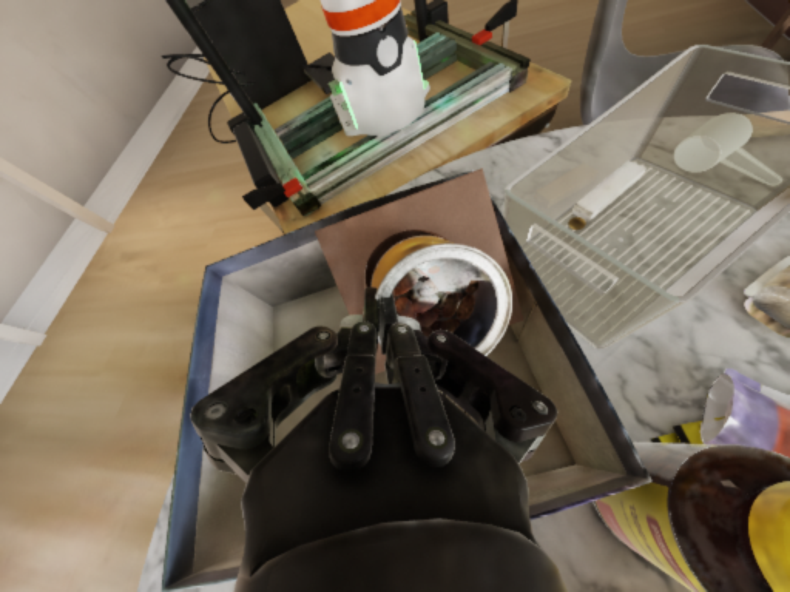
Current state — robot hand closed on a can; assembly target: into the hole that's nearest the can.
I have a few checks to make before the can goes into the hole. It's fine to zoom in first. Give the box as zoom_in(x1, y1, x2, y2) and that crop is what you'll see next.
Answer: zoom_in(330, 180, 530, 380)
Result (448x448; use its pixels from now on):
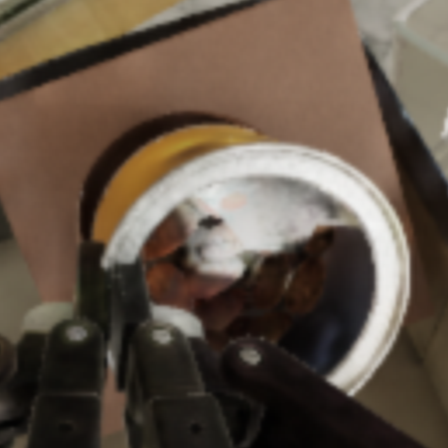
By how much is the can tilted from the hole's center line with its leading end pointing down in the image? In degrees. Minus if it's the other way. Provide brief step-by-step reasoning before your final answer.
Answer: Leading end at (208, 242)
50 mm back along its center line: (250, 291)
If it were straight, that would be at (236, 273)
The difference has a component of 18.3 px down in the image
At about 3.42 px/mm, that's 18.3 / 3.42 = 5.4 mm
Its back end leans asin(5.4 / 50) = 6° that way, so its leading end points up in the image
Answer: -6
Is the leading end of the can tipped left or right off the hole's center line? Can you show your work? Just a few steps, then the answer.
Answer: Leading end at (208, 242)
50 mm back along its center line: (250, 291)
If it were straight, that would be at (236, 273)
The difference has a component of 15.0 px right
At about 3.48 px/mm, that's 15.0 / 3.48 = 4.3 mm
Its back end leans asin(4.3 / 50) = 5° that way, so its leading end points left
Answer: Left
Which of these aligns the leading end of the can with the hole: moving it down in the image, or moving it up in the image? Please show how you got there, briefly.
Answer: Leading end at (208, 242), hole at (192, 228)
Gap along the axis ≈ 6.5 mm
Pushed straight in, it lands at (206, 238)
Its miss has a component of 10.3 px down in the image
Scale that way ≈ 2.67 px/mm
Offset = 10.3 / 2.67 = 3.9 mm
Answer: Up
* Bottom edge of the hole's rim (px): (190, 339)
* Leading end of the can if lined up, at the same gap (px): (195, 231)
